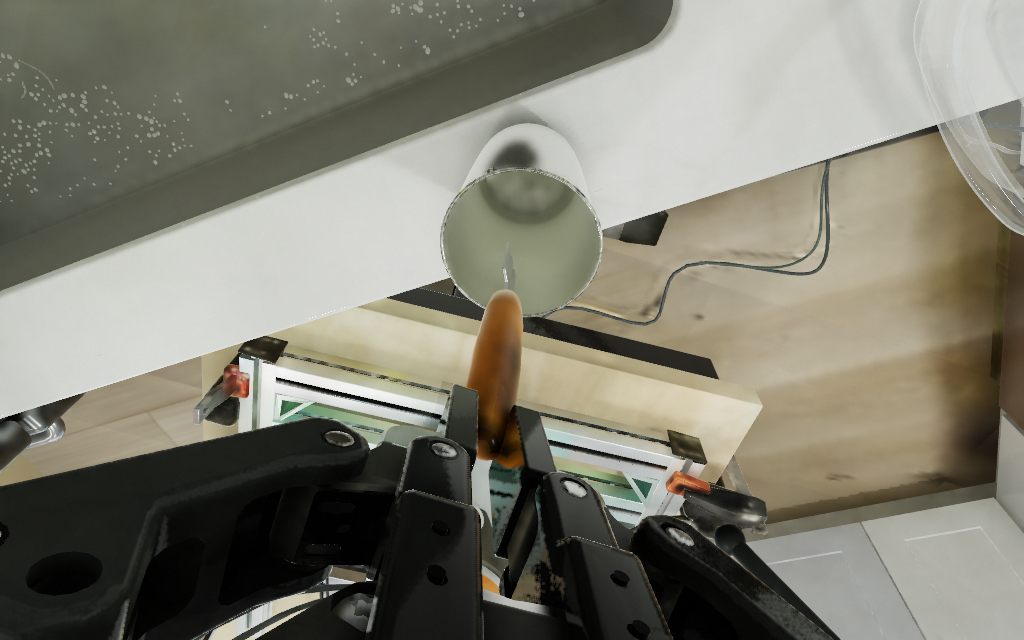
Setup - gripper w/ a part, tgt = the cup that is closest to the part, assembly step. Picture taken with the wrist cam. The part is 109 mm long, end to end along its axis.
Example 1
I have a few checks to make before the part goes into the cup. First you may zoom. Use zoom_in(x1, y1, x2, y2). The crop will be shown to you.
zoom_in(370, 50, 680, 360)
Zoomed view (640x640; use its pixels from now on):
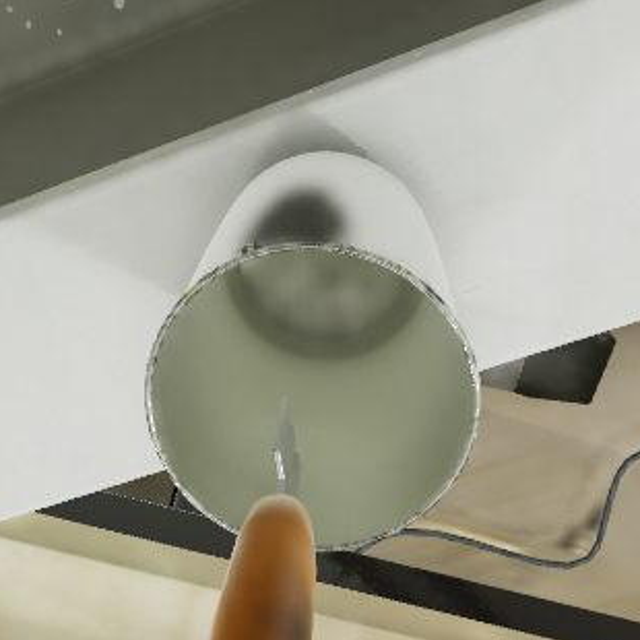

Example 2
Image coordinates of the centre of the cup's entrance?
[311, 409]

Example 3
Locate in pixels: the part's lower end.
[292, 431]

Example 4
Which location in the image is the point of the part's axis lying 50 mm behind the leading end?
[270, 562]

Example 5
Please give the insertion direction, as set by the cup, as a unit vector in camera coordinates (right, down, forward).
[0.05, -0.52, 0.85]

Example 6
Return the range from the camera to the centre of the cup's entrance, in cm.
23.9 cm

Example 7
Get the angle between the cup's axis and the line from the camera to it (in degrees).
25 degrees

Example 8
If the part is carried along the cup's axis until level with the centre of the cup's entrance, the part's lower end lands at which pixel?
[292, 428]

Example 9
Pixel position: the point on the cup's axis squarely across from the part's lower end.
[311, 412]

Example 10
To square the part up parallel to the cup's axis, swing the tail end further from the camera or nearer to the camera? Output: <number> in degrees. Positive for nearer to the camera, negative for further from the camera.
0

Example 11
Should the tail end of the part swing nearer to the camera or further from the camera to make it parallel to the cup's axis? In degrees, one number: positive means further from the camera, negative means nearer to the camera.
0

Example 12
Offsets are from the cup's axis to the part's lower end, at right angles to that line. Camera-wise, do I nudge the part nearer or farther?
nearer

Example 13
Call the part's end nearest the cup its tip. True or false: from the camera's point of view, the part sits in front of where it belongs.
False
